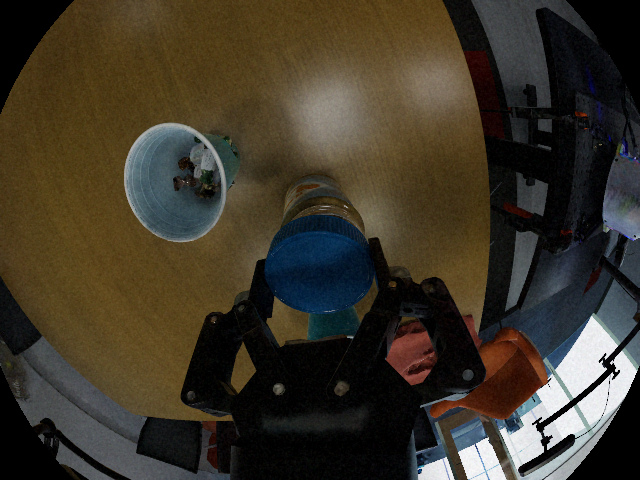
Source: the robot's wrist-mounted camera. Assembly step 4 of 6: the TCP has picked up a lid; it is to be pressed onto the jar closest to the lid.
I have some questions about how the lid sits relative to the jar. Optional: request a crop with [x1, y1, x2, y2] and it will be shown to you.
[250, 170, 440, 360]
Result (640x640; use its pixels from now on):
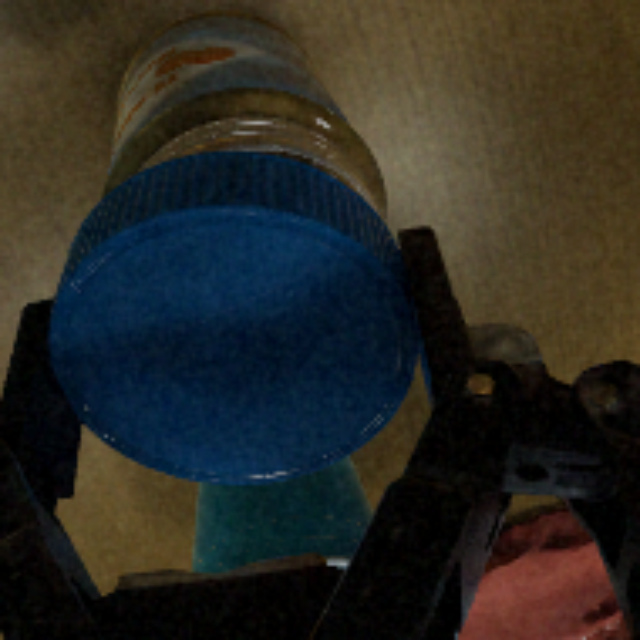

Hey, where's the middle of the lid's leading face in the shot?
[234, 305]

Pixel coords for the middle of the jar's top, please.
[254, 273]

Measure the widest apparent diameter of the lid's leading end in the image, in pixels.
343

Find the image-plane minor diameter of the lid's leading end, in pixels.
274

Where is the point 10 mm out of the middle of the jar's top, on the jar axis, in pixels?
[259, 296]

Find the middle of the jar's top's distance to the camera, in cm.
18.4 cm

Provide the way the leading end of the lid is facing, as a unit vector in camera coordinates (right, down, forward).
[0.02, -0.54, 0.84]

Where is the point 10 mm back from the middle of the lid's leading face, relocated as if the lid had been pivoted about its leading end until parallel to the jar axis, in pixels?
[238, 332]

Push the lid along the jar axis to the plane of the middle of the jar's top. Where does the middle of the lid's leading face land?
[227, 262]

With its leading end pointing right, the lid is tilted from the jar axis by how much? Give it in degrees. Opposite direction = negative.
6.8

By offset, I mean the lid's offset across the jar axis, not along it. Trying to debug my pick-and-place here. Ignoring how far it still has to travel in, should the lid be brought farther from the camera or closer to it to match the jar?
Farther

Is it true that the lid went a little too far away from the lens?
No

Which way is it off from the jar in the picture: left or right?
Left

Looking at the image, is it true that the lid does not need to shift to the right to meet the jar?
No

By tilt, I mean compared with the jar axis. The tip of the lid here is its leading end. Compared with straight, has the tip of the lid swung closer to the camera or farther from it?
closer

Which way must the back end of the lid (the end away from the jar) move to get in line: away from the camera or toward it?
Toward it

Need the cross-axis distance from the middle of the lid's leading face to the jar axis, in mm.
7
